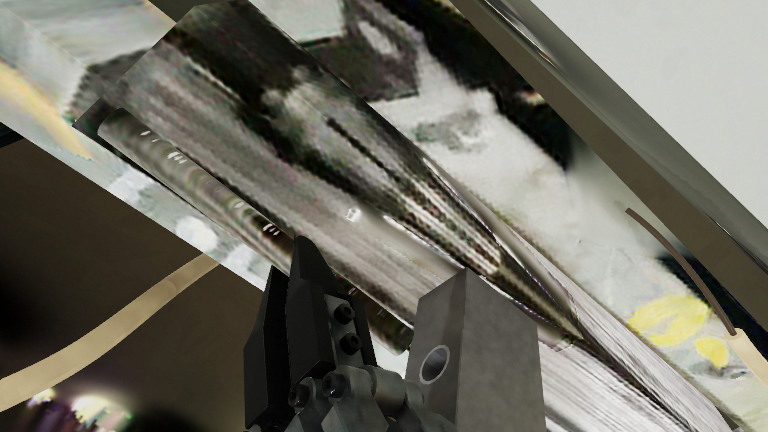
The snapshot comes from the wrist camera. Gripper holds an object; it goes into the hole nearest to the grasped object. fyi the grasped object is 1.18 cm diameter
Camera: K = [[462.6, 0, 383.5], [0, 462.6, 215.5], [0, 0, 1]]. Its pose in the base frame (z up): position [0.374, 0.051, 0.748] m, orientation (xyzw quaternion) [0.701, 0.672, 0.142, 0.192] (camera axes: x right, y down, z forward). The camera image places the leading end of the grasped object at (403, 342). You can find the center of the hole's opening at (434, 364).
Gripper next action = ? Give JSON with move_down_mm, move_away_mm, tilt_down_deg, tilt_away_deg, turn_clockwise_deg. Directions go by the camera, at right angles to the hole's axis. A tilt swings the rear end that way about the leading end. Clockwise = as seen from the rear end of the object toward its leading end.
{"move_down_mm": -0.2, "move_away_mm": 3.1, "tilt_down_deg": 1, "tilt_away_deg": -3, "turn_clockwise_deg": 0}
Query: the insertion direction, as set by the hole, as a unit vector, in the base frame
[0.70, 0.71, 0.00]
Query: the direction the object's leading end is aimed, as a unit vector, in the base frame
[0.69, 0.72, 0.06]
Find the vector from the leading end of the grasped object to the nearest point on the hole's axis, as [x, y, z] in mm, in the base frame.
[1.2, -1.2, -2.6]
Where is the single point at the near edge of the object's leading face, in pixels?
(408, 346)
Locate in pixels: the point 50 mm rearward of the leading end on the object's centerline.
(300, 264)
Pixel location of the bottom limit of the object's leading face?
(394, 355)
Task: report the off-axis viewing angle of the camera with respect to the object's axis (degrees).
67°
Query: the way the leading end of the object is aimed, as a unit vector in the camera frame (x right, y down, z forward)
[0.76, 0.62, 0.20]
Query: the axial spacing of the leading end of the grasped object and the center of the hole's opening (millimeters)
18 mm
